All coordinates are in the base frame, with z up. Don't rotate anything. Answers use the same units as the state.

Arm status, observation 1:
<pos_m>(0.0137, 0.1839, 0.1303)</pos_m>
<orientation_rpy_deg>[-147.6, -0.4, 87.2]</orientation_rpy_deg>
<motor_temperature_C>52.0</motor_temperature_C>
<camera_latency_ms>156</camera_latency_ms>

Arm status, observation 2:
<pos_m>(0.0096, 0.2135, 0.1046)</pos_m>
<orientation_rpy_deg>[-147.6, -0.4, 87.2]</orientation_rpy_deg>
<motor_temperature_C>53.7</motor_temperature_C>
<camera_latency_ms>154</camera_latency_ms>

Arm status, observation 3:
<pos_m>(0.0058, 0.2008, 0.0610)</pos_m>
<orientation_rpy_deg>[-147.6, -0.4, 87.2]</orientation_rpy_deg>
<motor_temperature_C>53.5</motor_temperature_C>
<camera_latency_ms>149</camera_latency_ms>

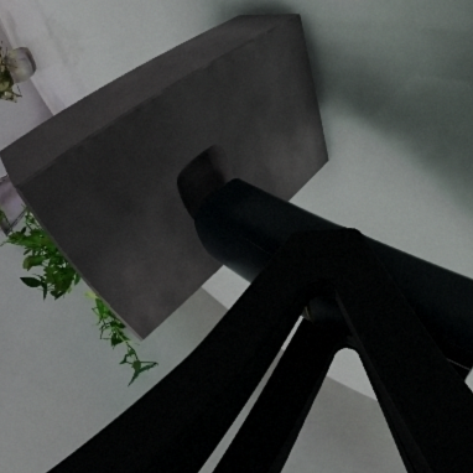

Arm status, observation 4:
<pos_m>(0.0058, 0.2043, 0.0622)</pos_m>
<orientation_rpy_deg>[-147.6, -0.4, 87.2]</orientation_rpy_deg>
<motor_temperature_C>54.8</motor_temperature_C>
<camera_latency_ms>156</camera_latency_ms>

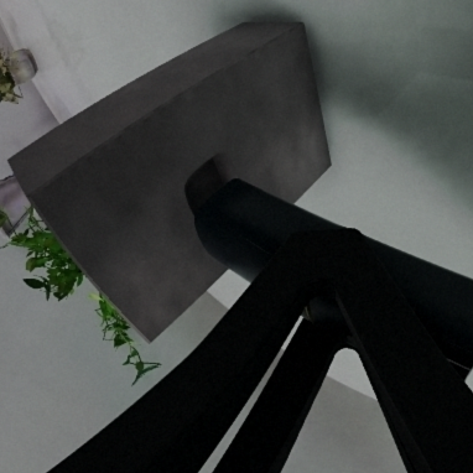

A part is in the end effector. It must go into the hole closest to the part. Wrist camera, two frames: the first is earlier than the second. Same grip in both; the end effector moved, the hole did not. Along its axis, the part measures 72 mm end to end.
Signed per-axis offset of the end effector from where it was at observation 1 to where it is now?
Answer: (-0.0079, 0.0204, -0.0681)
